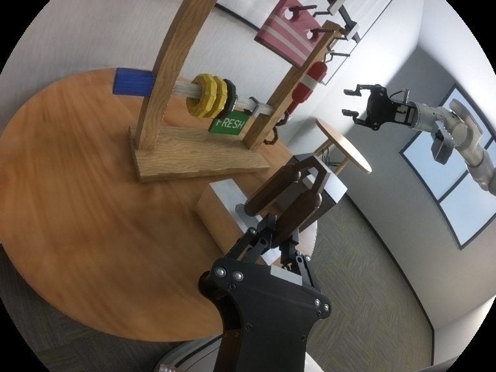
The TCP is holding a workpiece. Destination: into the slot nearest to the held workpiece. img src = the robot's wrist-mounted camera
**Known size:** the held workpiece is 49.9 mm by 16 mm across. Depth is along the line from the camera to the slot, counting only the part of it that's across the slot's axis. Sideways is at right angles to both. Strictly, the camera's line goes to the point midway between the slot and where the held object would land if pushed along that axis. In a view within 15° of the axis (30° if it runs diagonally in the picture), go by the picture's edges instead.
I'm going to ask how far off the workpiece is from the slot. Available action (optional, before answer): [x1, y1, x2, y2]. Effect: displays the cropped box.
[180, 130, 340, 290]
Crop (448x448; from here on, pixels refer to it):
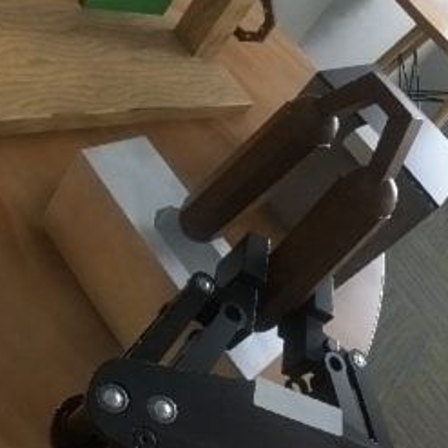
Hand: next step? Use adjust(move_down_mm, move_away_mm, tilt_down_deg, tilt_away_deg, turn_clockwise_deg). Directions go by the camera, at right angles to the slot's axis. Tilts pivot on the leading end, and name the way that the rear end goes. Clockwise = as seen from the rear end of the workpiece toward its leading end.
adjust(-3.6, 4.5, 0, -6, -9)
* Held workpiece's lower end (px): [214, 276]
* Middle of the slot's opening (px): [207, 267]
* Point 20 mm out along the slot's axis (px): [241, 234]
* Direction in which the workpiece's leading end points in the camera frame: [-0.55, 0.67, 0.50]
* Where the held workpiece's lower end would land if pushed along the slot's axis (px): [208, 281]
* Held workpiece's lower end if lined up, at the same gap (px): [213, 261]
